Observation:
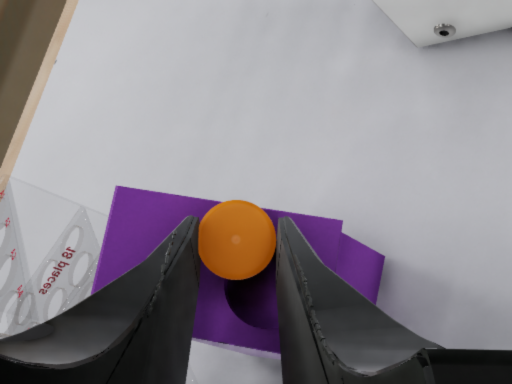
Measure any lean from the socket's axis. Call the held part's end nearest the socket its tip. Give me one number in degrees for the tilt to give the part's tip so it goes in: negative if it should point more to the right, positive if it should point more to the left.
-4°
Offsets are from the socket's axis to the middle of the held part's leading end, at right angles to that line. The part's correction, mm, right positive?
7.9 mm
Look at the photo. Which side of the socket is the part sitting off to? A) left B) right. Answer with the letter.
A
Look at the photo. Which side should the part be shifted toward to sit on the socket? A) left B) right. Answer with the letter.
B
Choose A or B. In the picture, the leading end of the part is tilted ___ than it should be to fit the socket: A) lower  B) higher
B
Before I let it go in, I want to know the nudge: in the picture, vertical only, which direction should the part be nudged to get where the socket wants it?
Down
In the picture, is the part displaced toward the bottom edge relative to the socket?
No
